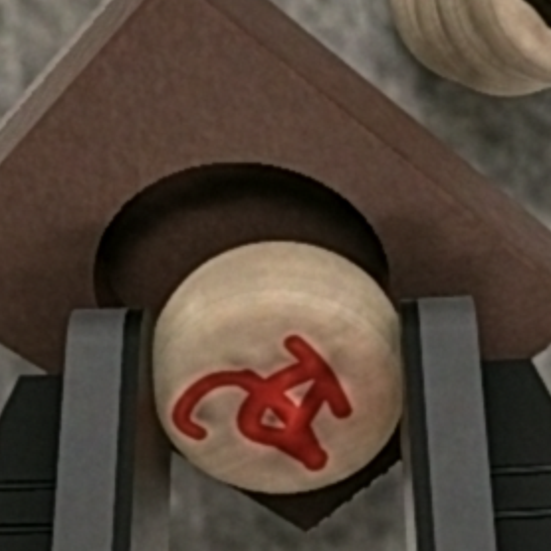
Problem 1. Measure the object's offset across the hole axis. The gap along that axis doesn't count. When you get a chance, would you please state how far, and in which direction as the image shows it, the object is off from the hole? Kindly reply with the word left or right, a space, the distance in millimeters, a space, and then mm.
right 4 mm
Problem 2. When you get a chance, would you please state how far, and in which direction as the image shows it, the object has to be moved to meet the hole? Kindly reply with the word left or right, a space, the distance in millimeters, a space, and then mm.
left 4 mm
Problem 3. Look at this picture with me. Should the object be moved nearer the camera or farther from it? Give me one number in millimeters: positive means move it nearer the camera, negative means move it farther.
+1 mm
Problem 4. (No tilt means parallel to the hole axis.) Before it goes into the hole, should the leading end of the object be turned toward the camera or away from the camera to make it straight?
toward
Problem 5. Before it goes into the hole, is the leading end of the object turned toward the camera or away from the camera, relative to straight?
away
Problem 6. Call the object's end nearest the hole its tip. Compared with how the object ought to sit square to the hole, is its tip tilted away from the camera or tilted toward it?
Away from the camera
